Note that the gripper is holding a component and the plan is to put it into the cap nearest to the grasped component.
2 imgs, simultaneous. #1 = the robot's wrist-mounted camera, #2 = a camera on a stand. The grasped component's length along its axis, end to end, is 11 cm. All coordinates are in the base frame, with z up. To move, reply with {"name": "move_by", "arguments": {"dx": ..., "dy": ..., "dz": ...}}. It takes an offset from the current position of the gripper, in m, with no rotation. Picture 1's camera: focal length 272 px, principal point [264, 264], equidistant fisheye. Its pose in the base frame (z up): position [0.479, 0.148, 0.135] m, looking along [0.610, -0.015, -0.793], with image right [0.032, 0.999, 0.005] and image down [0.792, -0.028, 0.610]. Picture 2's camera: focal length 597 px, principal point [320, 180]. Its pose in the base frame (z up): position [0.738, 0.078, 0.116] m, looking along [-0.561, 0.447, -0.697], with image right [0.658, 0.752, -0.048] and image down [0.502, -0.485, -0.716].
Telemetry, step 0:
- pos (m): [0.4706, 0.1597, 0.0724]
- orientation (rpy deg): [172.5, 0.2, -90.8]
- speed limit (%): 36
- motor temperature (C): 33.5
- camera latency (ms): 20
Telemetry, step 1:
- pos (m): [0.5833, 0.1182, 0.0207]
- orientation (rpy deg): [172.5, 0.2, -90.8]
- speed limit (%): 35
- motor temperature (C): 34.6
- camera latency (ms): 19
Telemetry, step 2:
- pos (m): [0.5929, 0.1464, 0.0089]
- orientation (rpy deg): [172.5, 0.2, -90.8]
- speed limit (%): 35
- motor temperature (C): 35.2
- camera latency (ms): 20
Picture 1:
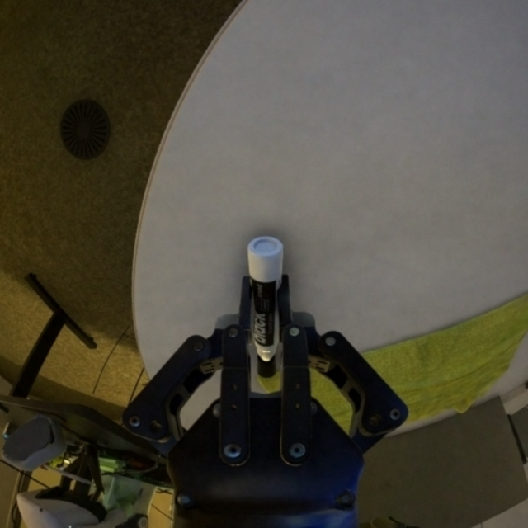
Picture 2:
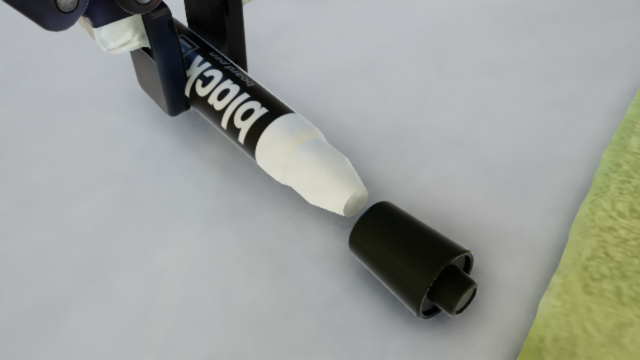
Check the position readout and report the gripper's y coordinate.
0.1464 m

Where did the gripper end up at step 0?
[0.4706, 0.1597, 0.0724]
